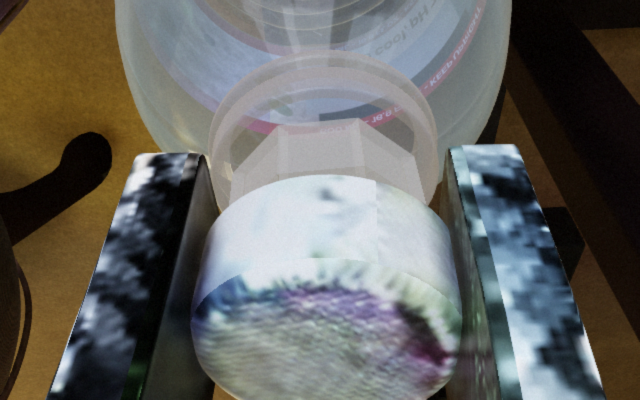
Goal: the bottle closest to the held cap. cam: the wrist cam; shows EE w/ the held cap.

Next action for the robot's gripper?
Swing the held cap's rear end 4° right, pivoting on its leading end. Move the held cap 2.6 mm toward the camera. Then push it straight on.
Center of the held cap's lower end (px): [329, 270]
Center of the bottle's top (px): [329, 241]
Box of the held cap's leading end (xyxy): [202, 173, 458, 342]
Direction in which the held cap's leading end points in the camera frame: [0.03, -0.67, 0.74]
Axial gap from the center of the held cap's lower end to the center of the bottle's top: 1.7 mm
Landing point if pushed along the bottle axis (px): [328, 258]
